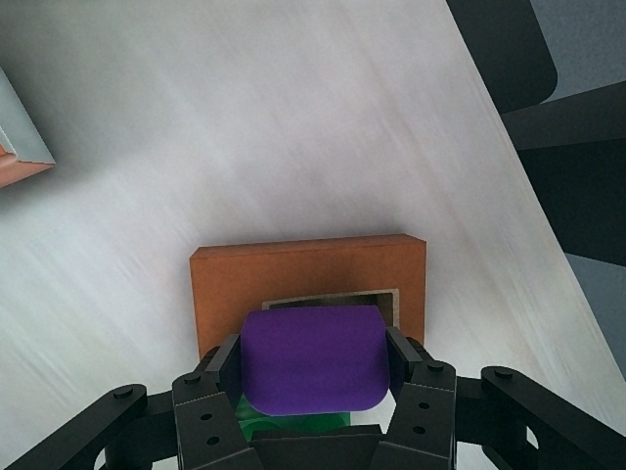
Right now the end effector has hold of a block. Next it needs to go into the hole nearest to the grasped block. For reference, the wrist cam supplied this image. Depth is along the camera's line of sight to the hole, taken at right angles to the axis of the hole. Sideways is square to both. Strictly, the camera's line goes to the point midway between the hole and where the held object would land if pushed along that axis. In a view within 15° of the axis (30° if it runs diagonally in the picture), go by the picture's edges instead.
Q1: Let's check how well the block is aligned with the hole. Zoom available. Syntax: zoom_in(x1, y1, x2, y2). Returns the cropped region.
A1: zoom_in(180, 190, 460, 470)
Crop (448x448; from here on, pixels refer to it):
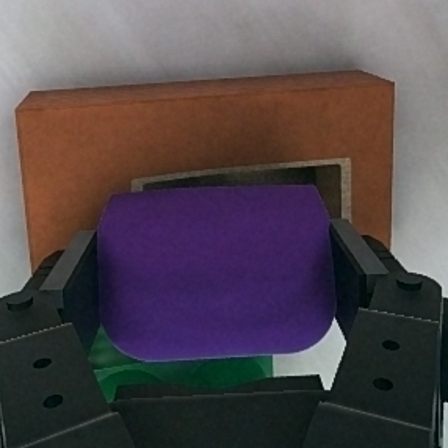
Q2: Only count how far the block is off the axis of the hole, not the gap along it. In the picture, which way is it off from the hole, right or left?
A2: left
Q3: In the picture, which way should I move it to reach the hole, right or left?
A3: right
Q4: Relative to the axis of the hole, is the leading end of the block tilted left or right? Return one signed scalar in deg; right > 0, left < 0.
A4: 9.3
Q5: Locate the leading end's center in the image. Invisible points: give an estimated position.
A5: [214, 231]
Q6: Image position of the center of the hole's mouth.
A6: [246, 220]
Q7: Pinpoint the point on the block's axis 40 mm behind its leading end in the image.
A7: [218, 322]
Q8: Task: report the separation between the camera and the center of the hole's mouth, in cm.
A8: 17.5 cm
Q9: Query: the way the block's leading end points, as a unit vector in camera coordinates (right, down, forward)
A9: [-0.02, -0.24, 0.97]
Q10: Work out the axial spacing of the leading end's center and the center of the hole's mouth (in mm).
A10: 5.1 mm
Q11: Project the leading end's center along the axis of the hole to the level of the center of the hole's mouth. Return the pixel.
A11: [212, 224]
